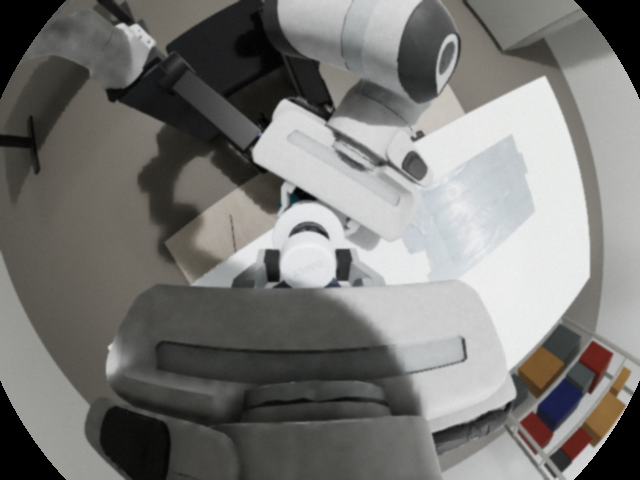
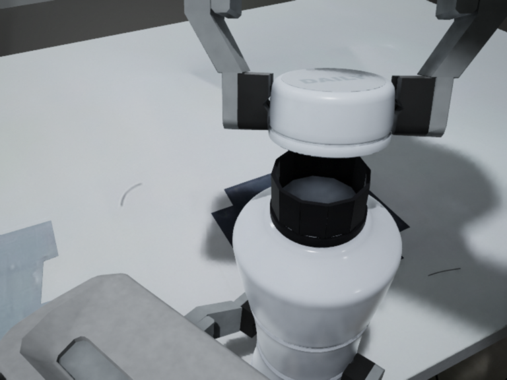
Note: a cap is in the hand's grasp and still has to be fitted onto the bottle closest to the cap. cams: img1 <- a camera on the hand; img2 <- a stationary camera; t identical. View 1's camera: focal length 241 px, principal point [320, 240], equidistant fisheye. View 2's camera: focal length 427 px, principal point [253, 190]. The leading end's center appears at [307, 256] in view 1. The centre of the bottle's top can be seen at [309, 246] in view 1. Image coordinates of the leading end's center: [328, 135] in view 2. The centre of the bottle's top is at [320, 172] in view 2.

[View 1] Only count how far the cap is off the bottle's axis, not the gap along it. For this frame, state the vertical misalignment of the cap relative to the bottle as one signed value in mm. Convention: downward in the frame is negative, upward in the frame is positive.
-5 mm
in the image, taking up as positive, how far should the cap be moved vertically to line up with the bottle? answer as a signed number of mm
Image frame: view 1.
+5 mm
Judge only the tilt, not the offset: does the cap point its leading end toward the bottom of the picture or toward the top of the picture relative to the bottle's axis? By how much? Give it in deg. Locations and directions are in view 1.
13.9° up
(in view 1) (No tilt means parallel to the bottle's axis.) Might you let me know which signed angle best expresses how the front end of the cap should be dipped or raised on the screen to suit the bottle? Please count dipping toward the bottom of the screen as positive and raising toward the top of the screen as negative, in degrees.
+13.9°
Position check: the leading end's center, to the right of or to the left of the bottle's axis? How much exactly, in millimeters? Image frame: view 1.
2 mm left
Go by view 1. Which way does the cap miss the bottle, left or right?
left
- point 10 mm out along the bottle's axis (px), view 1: [309, 249]
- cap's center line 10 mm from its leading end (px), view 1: [307, 263]
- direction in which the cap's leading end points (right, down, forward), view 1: [-0.06, -0.42, 0.91]
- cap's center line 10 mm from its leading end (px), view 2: [330, 106]
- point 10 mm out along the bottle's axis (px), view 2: [322, 148]
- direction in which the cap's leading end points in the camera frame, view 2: [0.00, 0.89, 0.46]
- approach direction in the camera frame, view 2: [0.04, 0.75, 0.66]
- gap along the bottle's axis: 12 mm
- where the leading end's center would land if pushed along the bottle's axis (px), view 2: [325, 164]
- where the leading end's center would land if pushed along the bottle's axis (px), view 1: [307, 252]
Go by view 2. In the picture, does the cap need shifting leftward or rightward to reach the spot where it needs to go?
It needs shifting leftward.
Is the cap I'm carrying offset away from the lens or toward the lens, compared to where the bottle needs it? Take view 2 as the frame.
It's offset away from the lens.
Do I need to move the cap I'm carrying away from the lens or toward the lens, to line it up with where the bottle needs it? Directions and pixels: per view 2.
I need to move it toward the lens.
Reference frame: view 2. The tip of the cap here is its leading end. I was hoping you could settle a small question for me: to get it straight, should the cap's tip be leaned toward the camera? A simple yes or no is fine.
No
